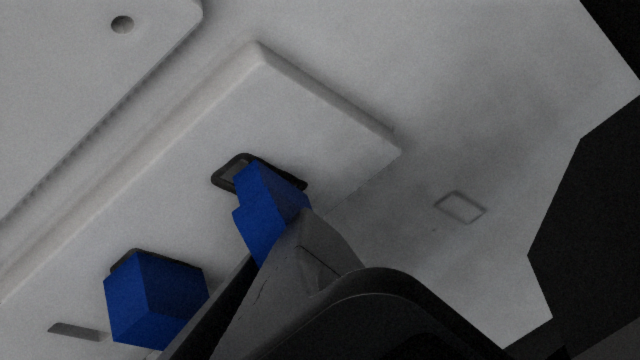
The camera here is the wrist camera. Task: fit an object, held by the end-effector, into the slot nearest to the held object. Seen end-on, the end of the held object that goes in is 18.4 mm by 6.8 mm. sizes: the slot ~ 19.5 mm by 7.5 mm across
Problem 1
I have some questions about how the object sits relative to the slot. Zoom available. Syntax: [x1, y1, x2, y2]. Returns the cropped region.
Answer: [180, 110, 330, 260]
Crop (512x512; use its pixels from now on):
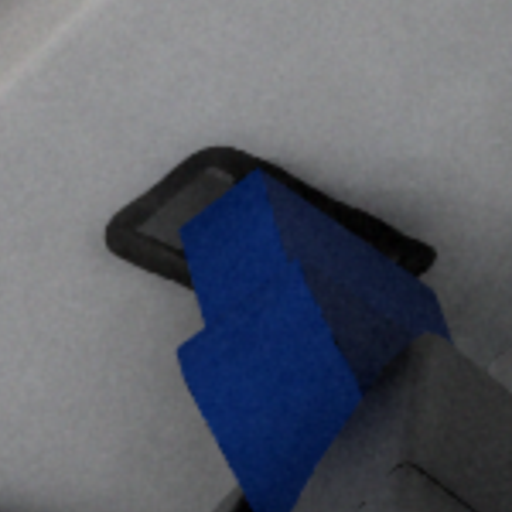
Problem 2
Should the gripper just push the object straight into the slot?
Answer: No. Tilt the object's tail end 4 degrees away from the camera, pivoting on its leading end. Twist it 5 degrees counterclockwise, as seen from its tail end. Shift the object 1.9 mm left and 0.6 mm away from the camera. Then slide it straight in.
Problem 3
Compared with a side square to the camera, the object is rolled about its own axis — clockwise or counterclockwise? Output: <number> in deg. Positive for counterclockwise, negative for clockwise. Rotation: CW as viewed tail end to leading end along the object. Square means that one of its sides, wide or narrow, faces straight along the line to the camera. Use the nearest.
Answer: +28
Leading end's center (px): (310,261)
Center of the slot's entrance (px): (275,248)
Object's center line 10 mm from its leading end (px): (347,376)
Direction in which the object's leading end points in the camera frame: [-0.27, -0.71, 0.66]
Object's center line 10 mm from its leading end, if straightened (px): (354,381)
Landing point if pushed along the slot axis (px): (300,234)
